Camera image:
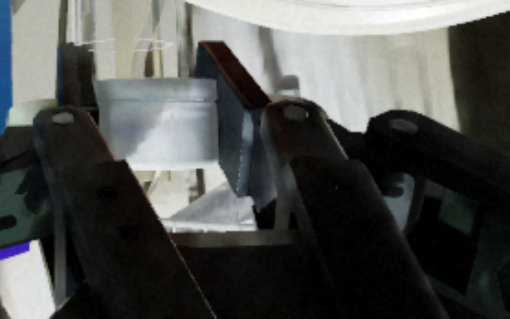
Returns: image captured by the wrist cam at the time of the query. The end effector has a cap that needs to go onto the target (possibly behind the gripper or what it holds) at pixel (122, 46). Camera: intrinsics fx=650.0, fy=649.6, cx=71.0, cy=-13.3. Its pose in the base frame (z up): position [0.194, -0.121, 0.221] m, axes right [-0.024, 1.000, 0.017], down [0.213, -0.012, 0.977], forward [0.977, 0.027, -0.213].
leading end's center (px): (150, 81)
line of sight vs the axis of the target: 83.0°
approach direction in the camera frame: [-0.02, -0.98, 0.21]
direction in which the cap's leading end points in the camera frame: [-0.01, -0.98, 0.20]
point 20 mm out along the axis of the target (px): (124, 126)
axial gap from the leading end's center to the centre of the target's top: 9.6 mm
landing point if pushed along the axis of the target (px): (148, 41)
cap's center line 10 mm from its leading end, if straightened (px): (151, 124)
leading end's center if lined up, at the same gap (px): (123, 84)
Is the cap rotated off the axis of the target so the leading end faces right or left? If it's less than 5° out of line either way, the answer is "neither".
neither
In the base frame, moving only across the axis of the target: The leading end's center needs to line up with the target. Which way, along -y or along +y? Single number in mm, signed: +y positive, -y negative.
-5.5
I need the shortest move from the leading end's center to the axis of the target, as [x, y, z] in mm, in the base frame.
[8.5, -5.5, 0.0]
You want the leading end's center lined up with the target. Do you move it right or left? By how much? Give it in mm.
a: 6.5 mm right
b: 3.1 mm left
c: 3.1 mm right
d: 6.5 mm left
d
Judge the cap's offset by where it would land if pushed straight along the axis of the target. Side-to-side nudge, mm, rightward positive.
-6.5 mm
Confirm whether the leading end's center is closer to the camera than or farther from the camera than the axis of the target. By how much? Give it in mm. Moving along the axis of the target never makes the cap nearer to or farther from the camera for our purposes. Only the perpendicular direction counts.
Unclear from this view: probably between 20.0 mm closer and 4.0 mm closer. I'd look again from closer, or from another side.
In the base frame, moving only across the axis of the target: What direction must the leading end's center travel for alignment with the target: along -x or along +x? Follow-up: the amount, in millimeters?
Can't tell exactly from this view: somewhere between 1.0 mm -x and 12.0 mm +x. A closer look or another angle would help.
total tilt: 0.9°
